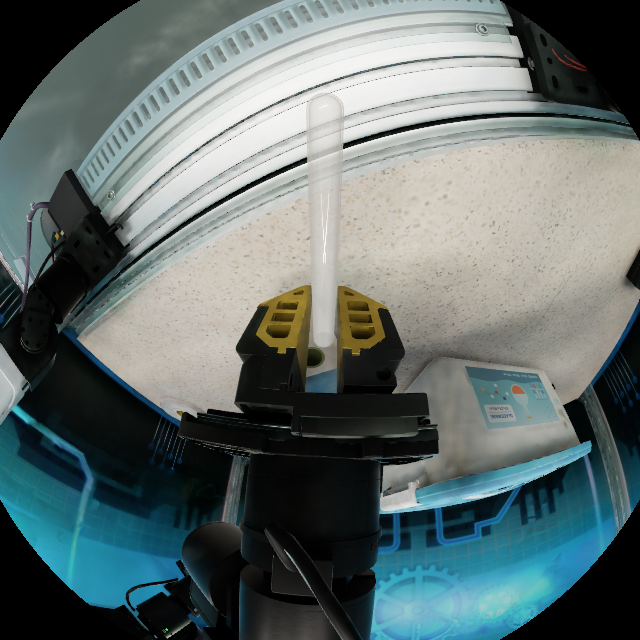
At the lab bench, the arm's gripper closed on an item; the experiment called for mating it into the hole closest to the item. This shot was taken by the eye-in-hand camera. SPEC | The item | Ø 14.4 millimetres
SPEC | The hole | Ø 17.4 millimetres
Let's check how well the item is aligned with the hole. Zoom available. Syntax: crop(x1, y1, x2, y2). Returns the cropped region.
crop(270, 280, 380, 390)
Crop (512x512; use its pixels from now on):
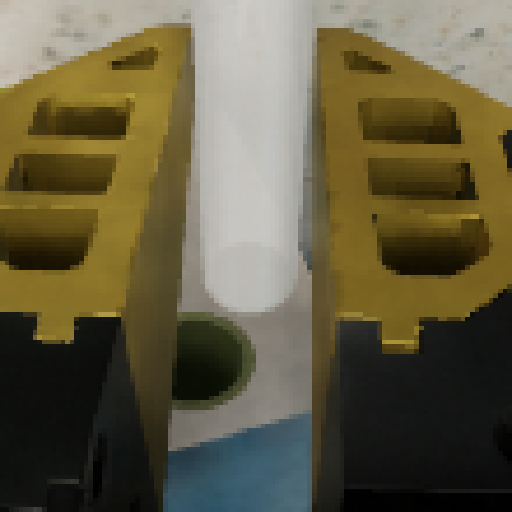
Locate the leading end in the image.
[249, 276]
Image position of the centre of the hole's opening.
[193, 359]
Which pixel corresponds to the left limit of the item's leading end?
[203, 277]
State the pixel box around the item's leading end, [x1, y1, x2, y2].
[203, 239, 296, 314]
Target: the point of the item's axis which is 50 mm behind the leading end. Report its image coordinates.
[252, 37]
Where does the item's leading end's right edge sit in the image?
[295, 275]
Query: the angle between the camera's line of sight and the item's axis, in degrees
36°
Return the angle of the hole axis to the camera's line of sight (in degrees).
37°
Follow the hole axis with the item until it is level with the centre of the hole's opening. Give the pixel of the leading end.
[248, 360]
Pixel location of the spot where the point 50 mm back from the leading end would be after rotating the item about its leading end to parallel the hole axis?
[252, 14]
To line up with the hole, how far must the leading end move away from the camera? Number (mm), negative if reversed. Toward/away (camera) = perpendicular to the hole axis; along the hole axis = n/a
0.3
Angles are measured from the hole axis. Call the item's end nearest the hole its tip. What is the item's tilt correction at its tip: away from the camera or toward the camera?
The tip needs 5° toward the camera.
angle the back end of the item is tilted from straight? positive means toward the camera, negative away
+5°
